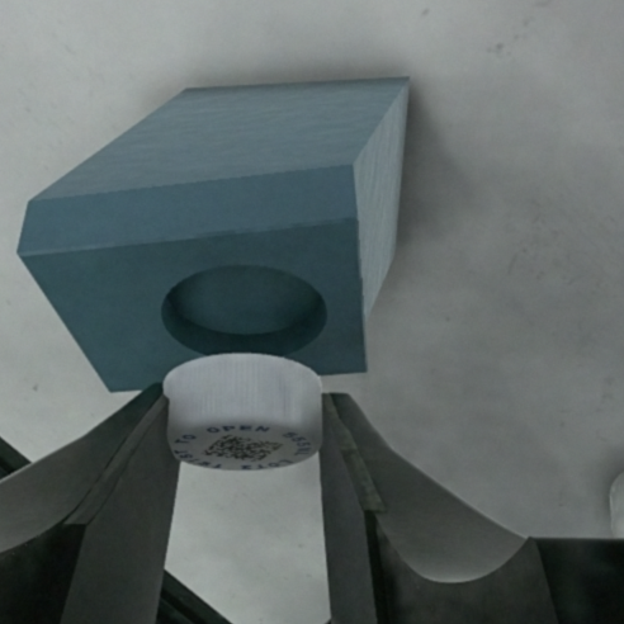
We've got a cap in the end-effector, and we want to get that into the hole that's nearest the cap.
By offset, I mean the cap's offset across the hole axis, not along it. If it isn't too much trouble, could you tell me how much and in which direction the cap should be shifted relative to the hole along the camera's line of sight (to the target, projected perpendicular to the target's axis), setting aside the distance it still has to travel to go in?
3.8 mm away from the camera

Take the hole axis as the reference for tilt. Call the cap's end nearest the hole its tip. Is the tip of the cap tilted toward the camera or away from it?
toward

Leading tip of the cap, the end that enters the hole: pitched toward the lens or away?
Toward the lens

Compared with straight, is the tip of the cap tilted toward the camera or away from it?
The tip is tilted 7° toward the camera.
